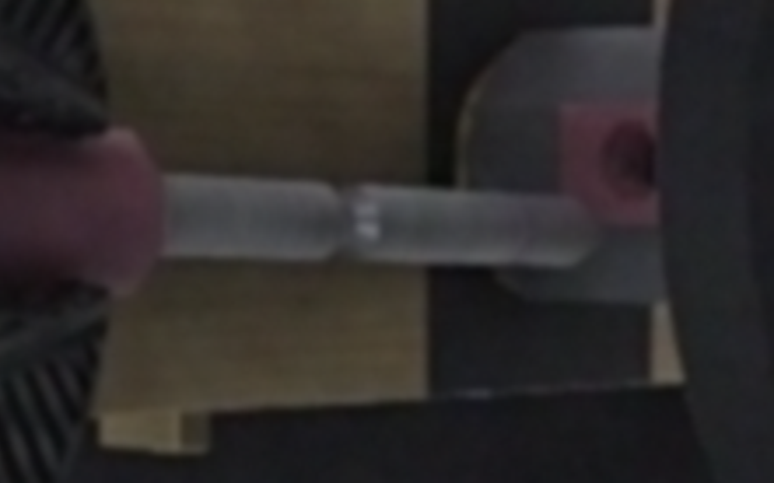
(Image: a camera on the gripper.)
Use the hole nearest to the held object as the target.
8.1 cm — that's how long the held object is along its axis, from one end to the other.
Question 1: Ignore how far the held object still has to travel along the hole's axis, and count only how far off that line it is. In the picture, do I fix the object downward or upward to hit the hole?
Fix it upward in the picture.
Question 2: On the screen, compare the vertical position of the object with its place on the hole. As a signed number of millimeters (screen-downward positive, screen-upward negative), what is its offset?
+6.4 mm
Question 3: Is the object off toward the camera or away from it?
away
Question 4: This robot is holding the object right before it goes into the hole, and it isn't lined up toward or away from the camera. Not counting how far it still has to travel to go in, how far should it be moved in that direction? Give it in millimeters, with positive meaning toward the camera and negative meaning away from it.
+1.9 mm
